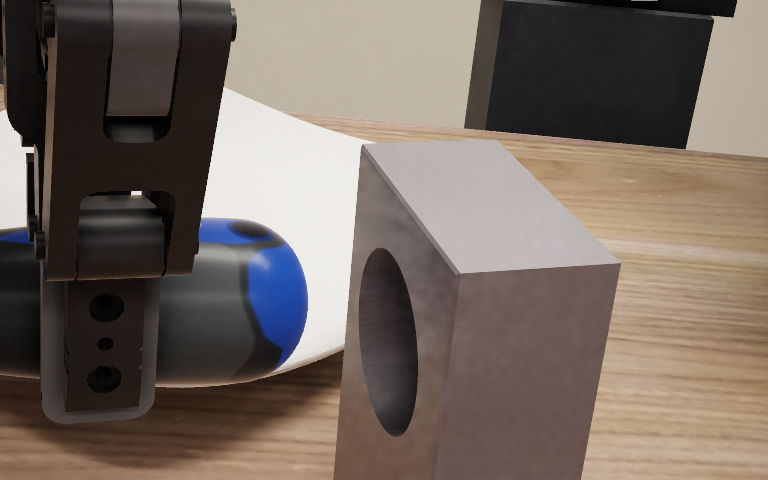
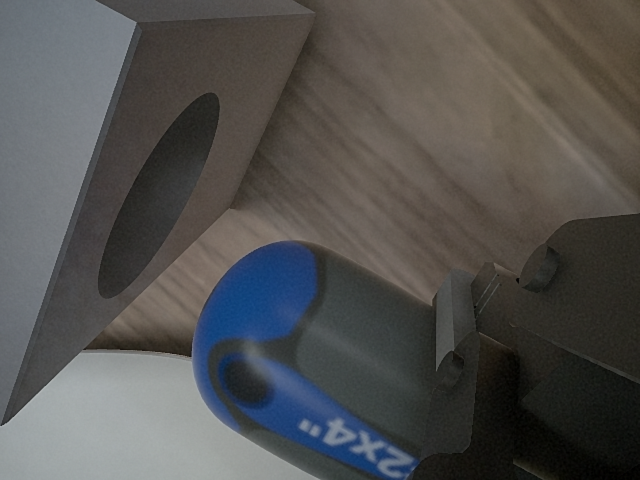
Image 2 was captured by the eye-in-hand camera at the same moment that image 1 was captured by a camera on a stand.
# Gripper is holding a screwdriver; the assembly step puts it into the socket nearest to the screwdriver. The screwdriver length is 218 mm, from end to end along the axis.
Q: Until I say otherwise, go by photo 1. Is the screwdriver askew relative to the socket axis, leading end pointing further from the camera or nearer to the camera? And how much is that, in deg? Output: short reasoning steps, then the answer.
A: If it were straight, the screwdriver would be seen about 76° from end-on
It's seen about 73° from end-on
Its rear end leans 76 - 73 = 3° nearer to the camera, so its leading end points further from the camera
=> Further, 3°
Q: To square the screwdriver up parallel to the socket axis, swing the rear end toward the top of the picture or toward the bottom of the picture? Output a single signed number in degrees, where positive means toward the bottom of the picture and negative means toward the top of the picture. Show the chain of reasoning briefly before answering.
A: Leading end at (303,300)
50 mm back along its center line: (76,300)
If it were straight, that would be at (75,315)
The difference has a component of 14.3 px toward the top of the picture
At about 4.71 px/mm, that's 14.3 / 4.71 = 3.0 mm
Its rear end leans asin(3.0 / 50) = 3° that way, so its leading end points toward the bottom of the picture
=> +3
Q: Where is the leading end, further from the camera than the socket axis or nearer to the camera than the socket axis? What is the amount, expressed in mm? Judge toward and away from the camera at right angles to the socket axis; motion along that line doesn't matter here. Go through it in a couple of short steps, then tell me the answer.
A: Photo 1: leading end at (303,300), socket at (386,341)
Photo 2: leading end at (211,297), socket at (163,197)
Let g be the gap along the axis, d the offset away from photo 1's camera, and s the offset downward in photo 1
s ≈ -10.7 mm
In photo 1 it looks 17.9 mm out along the axis: 0.96 g + 0.3 d + 0.01 s = 17.9
In photo 2 it looks 12.2 mm across the axis (down is positive): 0.55 d - 0.84 s = 12.2
Solving: g = 16.9 mm, d = 5.8 mm
=> Further, 5.8 mm
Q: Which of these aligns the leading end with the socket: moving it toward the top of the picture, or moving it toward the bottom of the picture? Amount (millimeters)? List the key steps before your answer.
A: Leading end at (303,300), socket at (386,341)
Gap along the axis ≈ 17.0 mm
Pushed straight in, it lands at (374,295)
Its miss has a component of 47.1 px toward the top of the picture
Scale that way ≈ 4.41 px/mm
Offset = 47.1 / 4.41 = 10.7 mm
=> Down, 10.7 mm
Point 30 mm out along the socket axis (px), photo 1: (254,352)
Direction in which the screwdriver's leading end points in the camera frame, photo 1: [0.93, 0.01, 0.36]
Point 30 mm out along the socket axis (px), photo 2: (303,271)
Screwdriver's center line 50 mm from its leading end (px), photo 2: (449,431)
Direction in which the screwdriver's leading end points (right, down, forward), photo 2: [-0.87, -0.48, 0.08]
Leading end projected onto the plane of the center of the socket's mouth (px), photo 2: (130,254)
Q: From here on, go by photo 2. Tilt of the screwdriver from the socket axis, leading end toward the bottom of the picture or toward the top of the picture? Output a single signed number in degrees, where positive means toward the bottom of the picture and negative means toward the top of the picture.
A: -1
